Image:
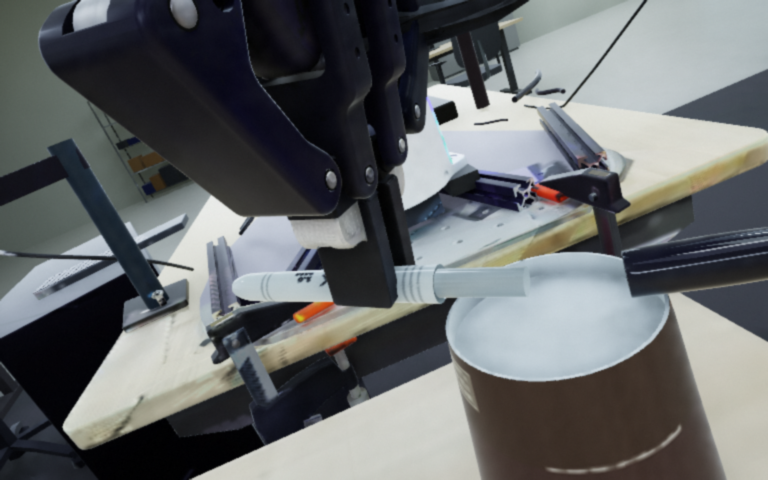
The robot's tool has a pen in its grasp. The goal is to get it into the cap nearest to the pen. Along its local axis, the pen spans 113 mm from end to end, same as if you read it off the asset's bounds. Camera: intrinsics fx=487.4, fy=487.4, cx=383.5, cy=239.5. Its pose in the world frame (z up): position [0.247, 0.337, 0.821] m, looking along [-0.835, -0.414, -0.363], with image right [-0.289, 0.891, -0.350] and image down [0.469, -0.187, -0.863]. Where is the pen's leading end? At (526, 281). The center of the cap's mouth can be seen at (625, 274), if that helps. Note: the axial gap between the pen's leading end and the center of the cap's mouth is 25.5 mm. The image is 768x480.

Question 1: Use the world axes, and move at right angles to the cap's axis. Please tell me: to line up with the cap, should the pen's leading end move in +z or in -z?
-z
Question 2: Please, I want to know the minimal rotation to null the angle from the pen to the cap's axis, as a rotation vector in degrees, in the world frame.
[5, 0, 7]
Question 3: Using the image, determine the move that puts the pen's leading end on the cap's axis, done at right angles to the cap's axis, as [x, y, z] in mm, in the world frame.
[1.2, 0.0, -1.9]
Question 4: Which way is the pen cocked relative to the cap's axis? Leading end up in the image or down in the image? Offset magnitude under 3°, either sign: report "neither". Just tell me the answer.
Down
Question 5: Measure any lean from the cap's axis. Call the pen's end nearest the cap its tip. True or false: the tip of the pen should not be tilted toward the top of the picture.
False
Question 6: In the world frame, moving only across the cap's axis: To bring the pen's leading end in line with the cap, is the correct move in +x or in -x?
+x
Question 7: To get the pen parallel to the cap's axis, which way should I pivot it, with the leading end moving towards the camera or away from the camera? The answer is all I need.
Away
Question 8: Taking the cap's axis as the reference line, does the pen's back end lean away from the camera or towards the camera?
Away
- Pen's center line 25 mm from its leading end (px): (445, 283)
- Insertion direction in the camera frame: [0.89, -0.19, -0.42]
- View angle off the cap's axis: 89°
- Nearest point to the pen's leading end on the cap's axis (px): (528, 289)
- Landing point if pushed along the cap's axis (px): (624, 266)
